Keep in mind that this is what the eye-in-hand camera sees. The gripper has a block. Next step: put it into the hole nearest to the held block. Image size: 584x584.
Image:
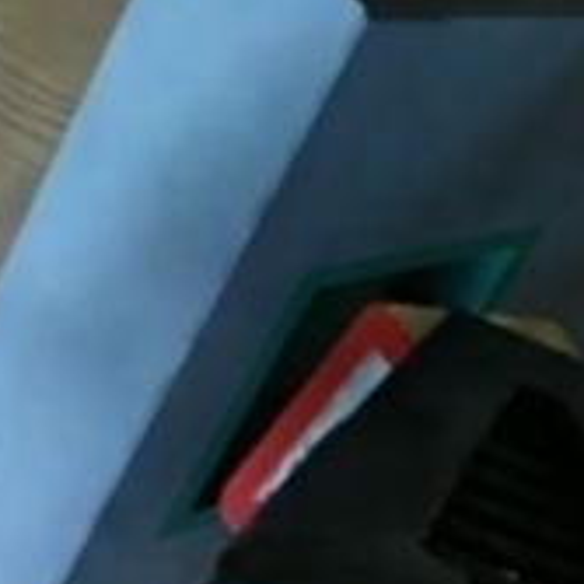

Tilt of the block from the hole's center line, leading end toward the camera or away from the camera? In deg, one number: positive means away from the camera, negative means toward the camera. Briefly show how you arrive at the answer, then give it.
Leading end at (389, 402)
10 mm back along its center line: (436, 471)
If it were straight, that would be at (446, 467)
The difference has a component of 3.2 px toward the camera
At about 3.21 px/mm, that's 3.2 / 3.21 = 1.0 mm
Its rear end leans asin(1.0 / 10) = 6° that way, so its leading end points away from the camera
Answer: +6
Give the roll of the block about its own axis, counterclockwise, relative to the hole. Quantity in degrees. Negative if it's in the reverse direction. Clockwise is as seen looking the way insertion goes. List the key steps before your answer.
Across its leading end, its midline runs from (314, 496) to (468, 304)
Matched to the hole, that would run from (331, 494) to (451, 304)
So it's rolled about 10° clockwise
Answer: -10
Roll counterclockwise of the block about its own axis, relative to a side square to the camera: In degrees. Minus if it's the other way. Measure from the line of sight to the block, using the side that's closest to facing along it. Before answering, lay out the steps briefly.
Across its leading end, its midline runs from (314, 496) to (468, 304)
Square to the camera, that would run from (276, 483) to (499, 323)
So it's rolled about 31° counterclockwise
Answer: +31
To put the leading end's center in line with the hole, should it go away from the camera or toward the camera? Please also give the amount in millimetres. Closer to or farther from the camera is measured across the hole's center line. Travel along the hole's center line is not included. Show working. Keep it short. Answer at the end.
Leading end at (389, 402), hole at (359, 375)
Gap along the axis ≈ 12.1 mm
Pushed straight in, it lands at (324, 327)
Its miss has a component of 59.1 px toward the camera
Scale that way ≈ 3.59 px/mm
Offset = 59.1 / 3.59 = 16.5 mm
Answer: 16.5 mm away
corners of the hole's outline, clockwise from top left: (315, 288), (518, 247), (395, 446), (187, 515)
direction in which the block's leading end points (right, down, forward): [-0.57, -0.61, 0.56]
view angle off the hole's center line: 66°
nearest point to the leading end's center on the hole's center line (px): (421, 446)
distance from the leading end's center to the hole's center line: 16.5 mm
